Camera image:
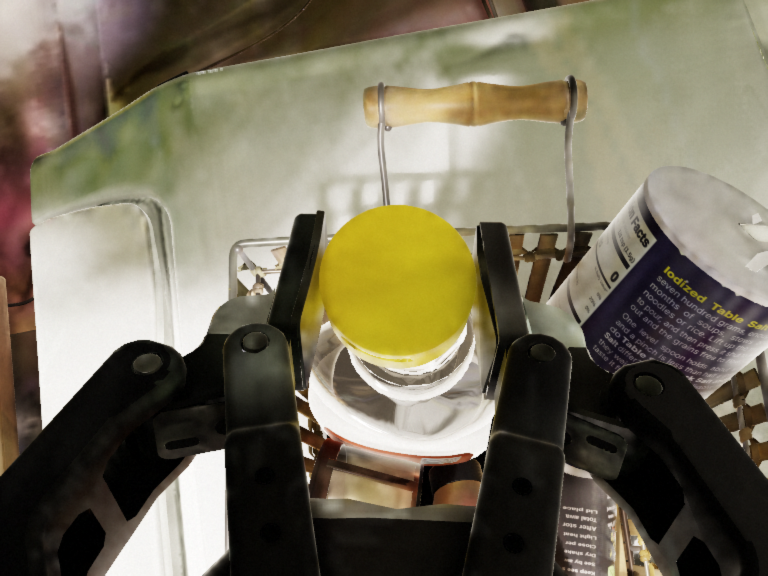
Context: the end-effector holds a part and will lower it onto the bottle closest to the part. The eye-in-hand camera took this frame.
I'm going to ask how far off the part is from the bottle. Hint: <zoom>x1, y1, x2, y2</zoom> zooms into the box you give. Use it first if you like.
<zoom>290, 170, 550, 430</zoom>
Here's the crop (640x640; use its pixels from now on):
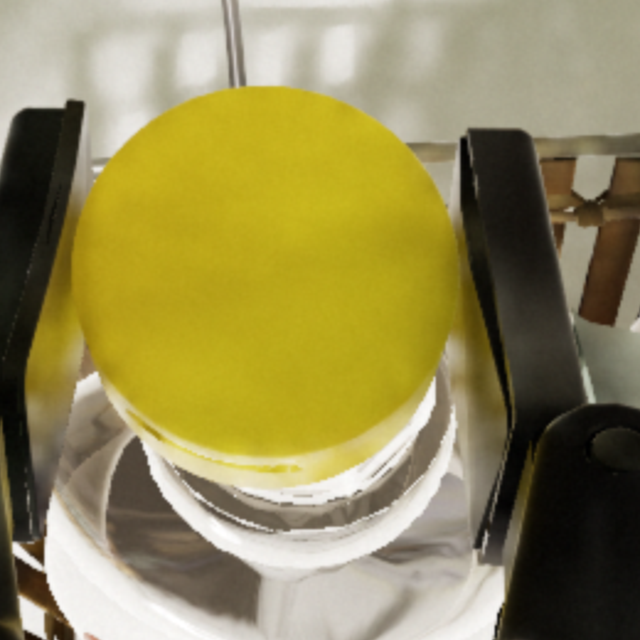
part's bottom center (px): (265, 312)
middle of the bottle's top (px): (303, 343)
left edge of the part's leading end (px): (85, 313)
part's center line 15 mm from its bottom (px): (265, 266)
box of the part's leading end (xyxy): [87, 144, 443, 489]
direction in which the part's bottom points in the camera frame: [0.02, 0.28, 0.96]
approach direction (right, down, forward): [0.01, 0.28, 0.96]

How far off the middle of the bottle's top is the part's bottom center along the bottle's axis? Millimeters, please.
Hard to tell when looking along the axis: probably 0 to 14 mm. A look from the side would settle it.
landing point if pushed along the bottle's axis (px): (264, 341)
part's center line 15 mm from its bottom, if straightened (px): (267, 267)

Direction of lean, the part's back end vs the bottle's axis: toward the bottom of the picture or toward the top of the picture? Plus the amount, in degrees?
0 deg

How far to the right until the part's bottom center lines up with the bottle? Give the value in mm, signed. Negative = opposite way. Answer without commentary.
4.0

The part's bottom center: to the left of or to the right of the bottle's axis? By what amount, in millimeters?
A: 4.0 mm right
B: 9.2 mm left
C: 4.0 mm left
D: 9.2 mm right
C
